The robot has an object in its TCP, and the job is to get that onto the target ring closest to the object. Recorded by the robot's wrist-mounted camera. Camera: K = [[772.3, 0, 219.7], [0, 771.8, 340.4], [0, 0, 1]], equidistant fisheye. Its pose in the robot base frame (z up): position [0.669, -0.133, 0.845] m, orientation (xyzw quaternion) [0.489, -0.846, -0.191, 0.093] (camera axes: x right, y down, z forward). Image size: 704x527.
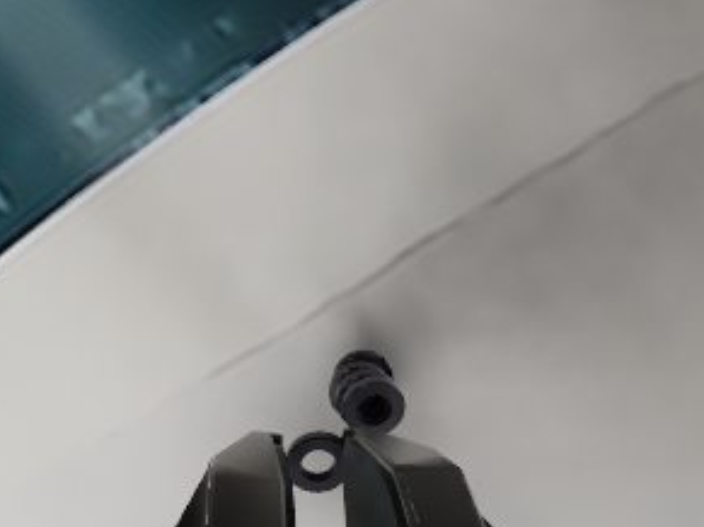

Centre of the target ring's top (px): [374, 410]
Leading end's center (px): [317, 458]
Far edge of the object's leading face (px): [324, 484]
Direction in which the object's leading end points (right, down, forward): [0.04, -0.40, 0.92]
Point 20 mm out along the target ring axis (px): [397, 489]
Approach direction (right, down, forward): [0.03, -0.41, 0.91]
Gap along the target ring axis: 0.0054 m
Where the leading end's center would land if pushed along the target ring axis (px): [314, 438]
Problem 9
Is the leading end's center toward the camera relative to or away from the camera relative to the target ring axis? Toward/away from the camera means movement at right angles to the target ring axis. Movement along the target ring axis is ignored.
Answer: Away
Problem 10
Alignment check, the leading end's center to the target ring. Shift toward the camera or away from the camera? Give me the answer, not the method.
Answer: Toward
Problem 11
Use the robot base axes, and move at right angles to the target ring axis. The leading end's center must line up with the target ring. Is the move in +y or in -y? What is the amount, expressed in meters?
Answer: 0.0099 m -y
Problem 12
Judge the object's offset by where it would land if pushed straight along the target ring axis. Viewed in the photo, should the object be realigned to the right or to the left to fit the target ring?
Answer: Right
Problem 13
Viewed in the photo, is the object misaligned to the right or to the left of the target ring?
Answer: Left
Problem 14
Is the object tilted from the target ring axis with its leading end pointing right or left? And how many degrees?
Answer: 1° right
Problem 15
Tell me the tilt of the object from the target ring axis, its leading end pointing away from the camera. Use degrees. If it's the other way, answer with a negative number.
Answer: +1
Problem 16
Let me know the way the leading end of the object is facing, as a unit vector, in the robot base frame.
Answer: [-0.02, -0.01, -1.00]
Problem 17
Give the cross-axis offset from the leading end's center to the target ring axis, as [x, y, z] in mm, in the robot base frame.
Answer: [-0.1, -9.9, 0.0]
